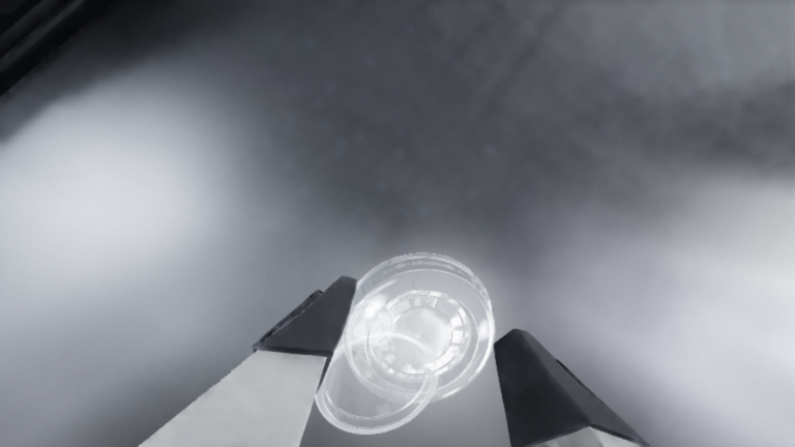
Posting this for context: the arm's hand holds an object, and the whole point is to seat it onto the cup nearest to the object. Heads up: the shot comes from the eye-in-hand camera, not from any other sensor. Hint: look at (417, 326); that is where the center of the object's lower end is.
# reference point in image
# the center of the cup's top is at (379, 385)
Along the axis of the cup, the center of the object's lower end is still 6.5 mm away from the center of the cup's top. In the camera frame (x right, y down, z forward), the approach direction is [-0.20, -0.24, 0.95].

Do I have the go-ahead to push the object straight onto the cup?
No. Swing the object's rear end 5.4° to the right and 3.6° away from the viewer, pivoting on its leading end. Move the object 17.0 mm to the left and 23.1 mm away from the viewer. Then push it straight on.
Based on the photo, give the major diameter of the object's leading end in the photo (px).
154 px
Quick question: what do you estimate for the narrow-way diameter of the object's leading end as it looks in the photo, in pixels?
137 px
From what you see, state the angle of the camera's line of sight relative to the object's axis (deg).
34.2°
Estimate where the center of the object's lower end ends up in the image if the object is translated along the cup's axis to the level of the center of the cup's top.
(412, 315)
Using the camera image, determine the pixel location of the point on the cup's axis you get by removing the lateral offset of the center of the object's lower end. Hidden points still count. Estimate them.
(382, 401)
